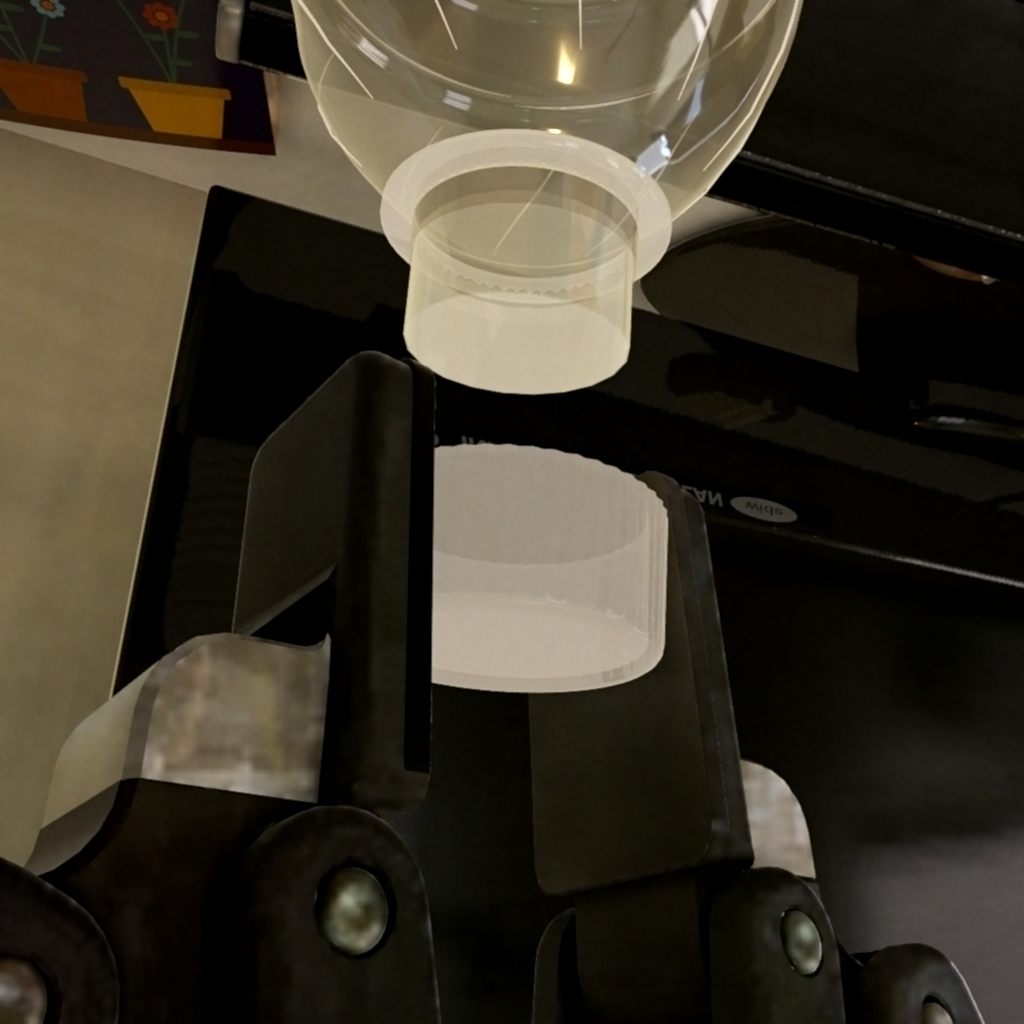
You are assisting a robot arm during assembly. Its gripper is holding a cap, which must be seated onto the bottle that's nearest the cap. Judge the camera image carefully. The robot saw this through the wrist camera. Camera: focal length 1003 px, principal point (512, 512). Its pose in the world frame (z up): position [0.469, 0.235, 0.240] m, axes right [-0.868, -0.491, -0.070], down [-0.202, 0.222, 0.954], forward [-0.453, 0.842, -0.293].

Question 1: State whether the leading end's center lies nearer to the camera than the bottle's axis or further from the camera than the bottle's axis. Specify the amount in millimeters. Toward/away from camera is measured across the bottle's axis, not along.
Nearer, 7.5 mm
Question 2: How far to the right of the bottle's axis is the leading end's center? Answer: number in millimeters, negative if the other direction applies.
+0.6
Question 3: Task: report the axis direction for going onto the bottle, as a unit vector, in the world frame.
[0.00, 0.00, -1.00]
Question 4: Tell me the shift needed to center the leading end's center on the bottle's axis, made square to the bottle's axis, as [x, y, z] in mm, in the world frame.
[-3.0, 6.9, 0.0]
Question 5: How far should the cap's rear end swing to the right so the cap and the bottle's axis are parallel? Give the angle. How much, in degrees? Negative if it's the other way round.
0
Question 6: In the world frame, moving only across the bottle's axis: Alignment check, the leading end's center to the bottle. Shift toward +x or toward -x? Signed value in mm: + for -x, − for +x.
+3.0
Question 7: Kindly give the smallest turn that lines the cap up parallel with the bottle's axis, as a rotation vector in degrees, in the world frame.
[-6, -3, 0]
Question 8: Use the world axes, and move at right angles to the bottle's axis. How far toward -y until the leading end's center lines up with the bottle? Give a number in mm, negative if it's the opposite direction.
-6.9
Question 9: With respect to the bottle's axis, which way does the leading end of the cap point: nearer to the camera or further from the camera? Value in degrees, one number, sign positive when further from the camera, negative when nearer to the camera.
+7
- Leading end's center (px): (509, 515)
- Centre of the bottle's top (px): (516, 348)
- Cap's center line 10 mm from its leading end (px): (502, 617)
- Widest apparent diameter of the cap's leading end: 315 px
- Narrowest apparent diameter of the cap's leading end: 127 px
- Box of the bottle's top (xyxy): [403, 291, 630, 394]
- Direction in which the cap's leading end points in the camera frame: [0.07, -0.91, 0.40]
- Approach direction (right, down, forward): [0.07, -0.95, 0.29]
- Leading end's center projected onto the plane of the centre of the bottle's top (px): (524, 315)
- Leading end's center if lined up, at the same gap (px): (502, 536)
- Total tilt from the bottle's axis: 7 deg
